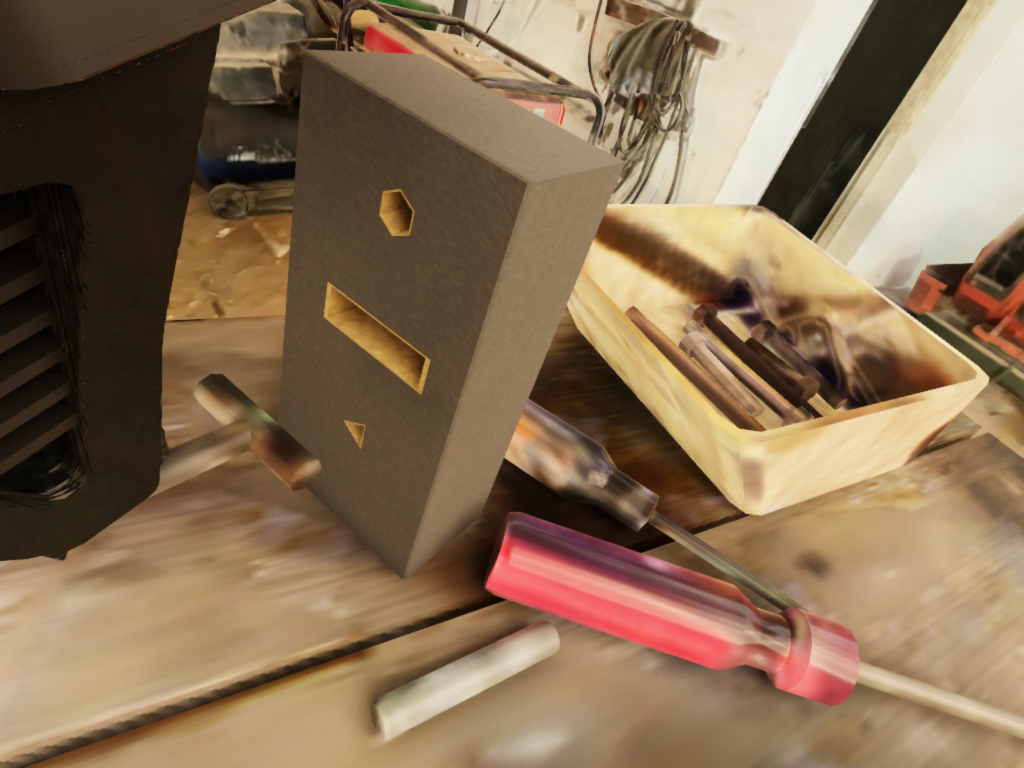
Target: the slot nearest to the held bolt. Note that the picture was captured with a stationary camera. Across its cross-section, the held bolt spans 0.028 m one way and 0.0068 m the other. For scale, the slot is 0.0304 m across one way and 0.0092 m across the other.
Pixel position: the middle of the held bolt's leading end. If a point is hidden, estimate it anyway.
(272, 422)

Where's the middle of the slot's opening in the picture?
(373, 337)

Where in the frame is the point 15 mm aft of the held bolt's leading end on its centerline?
(194, 457)

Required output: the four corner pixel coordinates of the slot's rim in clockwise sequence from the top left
(331, 286), (425, 358), (417, 390), (327, 318)

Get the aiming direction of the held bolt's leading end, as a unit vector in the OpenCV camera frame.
[0.58, -0.34, 0.74]

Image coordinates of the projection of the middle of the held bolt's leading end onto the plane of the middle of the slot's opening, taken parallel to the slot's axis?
(397, 364)

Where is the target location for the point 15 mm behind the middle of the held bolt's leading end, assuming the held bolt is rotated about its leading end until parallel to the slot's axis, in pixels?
(194, 459)

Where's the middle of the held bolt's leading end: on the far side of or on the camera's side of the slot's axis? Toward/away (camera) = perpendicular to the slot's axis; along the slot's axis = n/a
Camera's side

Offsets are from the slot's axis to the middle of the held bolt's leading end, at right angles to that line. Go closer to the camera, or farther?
Farther.

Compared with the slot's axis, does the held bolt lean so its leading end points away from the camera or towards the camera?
Away

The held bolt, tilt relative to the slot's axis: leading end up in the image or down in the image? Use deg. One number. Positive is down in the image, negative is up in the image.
+1
